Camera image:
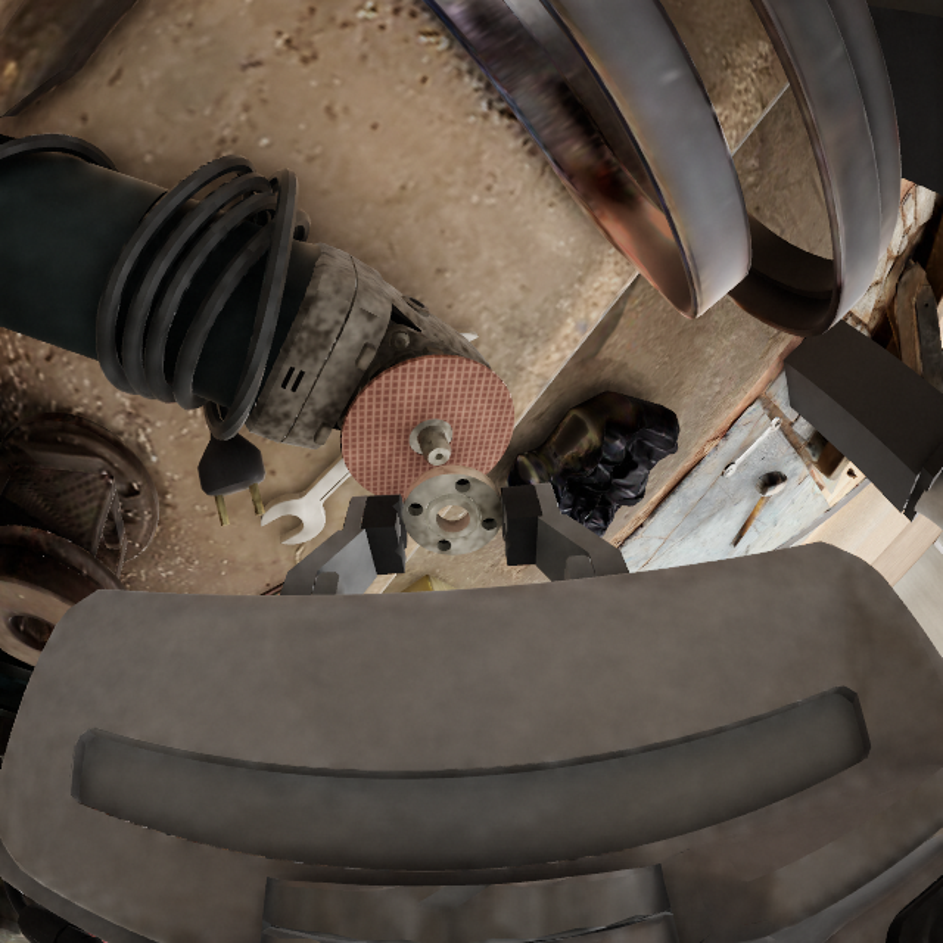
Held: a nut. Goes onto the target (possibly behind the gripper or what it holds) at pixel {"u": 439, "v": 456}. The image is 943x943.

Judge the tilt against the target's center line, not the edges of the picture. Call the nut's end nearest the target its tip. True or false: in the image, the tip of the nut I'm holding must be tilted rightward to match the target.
False
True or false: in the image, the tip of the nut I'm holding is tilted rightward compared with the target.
True
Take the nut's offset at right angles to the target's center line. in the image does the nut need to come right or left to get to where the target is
right
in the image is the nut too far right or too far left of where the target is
too far left
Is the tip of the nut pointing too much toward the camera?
No
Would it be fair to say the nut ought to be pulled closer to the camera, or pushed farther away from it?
pulled
